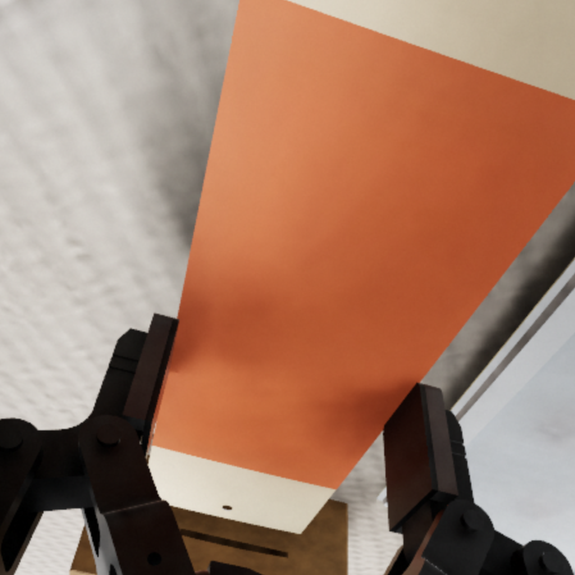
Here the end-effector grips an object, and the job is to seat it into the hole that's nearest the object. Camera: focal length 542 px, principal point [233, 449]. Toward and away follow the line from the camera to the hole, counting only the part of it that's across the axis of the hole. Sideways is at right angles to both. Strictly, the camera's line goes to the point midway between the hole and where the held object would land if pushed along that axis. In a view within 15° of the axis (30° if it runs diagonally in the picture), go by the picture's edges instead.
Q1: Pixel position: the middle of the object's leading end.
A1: [222, 516]

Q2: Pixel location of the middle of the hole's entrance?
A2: [210, 538]

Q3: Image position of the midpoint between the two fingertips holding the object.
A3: [290, 374]

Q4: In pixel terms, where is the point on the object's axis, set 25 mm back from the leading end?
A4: [236, 486]

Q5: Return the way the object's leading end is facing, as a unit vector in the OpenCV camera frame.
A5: [-0.23, 0.55, 0.80]

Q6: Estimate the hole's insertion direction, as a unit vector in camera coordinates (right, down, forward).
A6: [-0.24, 0.55, 0.80]

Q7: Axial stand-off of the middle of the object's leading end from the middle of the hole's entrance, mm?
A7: 16.3 mm

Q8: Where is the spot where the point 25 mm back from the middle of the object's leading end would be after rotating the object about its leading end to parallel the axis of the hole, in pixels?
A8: [237, 486]

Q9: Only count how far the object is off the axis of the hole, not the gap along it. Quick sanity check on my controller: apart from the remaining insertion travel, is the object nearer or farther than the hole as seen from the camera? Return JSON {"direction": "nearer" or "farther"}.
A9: {"direction": "farther"}

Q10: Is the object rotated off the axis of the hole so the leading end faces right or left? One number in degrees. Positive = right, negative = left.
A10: 0.6

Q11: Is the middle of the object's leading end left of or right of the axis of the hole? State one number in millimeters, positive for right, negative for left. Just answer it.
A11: 0.1

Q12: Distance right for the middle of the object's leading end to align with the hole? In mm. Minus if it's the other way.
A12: -0.1
